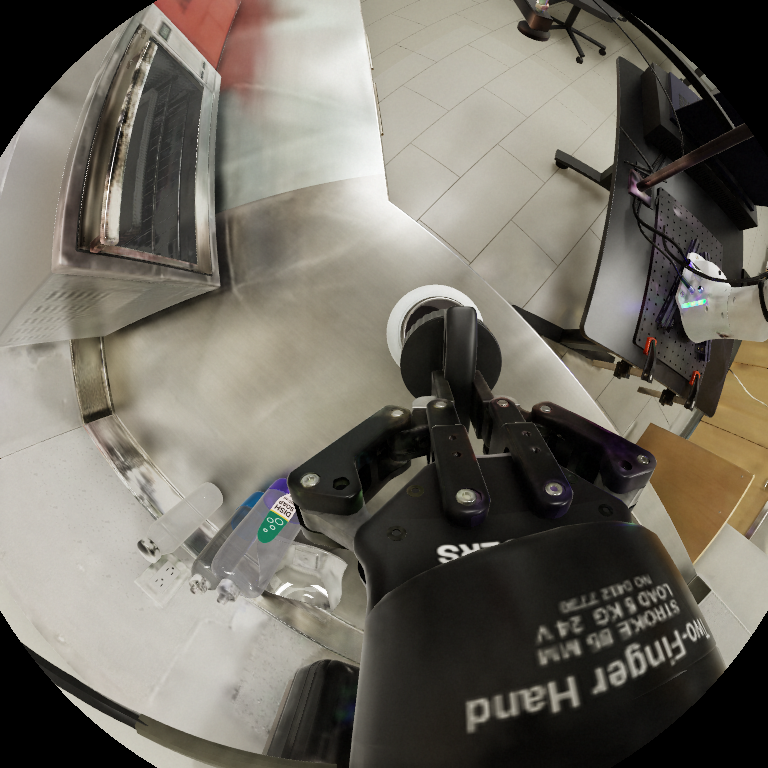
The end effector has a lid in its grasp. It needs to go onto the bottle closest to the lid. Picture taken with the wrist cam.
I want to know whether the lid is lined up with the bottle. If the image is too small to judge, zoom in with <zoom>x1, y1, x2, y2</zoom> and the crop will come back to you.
<zoom>340, 250, 540, 450</zoom>
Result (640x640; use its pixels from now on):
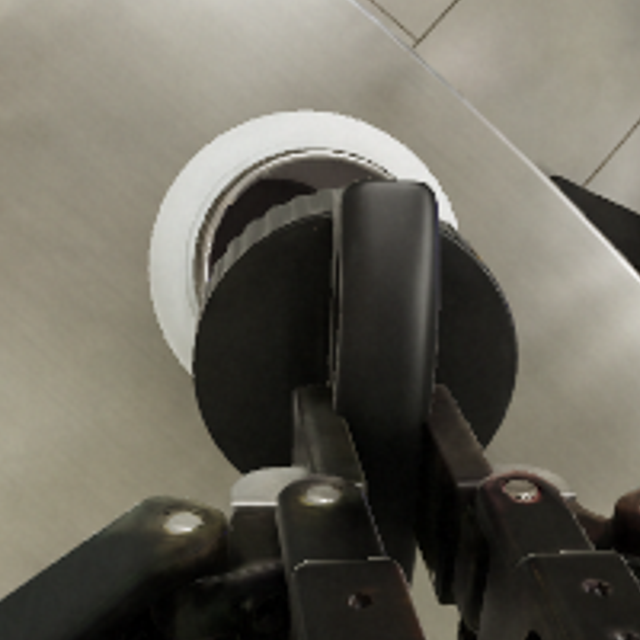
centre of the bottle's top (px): (320, 270)
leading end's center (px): (349, 337)
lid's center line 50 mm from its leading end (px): (373, 435)
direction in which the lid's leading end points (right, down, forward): [0.11, -0.43, 0.90]
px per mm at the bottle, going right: 4.1
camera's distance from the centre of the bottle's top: 24.2 cm
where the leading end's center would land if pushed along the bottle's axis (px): (337, 330)

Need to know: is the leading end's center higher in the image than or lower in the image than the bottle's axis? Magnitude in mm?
lower, 14 mm

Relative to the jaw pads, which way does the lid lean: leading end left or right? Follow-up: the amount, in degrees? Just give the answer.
right, 3 deg

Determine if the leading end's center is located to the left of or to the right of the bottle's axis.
right

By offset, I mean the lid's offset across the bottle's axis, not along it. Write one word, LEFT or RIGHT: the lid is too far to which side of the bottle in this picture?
RIGHT

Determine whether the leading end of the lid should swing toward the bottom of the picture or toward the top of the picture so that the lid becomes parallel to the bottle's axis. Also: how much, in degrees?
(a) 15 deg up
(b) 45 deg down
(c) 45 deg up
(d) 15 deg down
d

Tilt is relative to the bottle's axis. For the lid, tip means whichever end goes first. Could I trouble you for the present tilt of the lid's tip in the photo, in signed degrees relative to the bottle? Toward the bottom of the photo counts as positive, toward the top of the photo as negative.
-15°

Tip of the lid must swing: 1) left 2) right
1

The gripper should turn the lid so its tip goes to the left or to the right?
So the tip goes to the left.
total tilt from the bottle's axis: 16 deg
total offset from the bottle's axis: 15 mm
